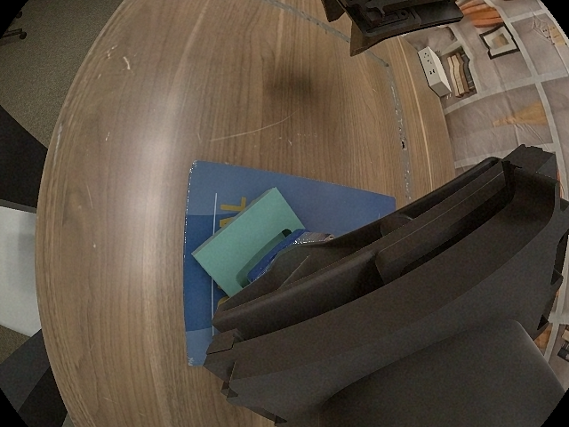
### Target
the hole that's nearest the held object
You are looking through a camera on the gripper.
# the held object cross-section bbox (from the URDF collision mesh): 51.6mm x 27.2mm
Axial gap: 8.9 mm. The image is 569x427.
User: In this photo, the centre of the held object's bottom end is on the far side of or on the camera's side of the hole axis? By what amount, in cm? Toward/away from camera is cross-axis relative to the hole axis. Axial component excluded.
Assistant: 0.19 cm to the far side
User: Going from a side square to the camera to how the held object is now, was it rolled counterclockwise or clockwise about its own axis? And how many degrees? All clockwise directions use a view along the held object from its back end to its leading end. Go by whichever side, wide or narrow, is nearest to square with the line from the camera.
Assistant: 29 degrees clockwise
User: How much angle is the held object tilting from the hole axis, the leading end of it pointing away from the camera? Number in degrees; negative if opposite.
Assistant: 0
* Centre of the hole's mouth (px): (273, 265)
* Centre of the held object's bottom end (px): (282, 263)
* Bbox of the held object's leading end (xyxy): [242, 225, 316, 301]
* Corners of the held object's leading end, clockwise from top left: (242, 273), (297, 225), (316, 252), (266, 301)
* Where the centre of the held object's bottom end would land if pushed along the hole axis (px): (276, 261)
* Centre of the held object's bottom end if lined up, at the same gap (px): (278, 266)
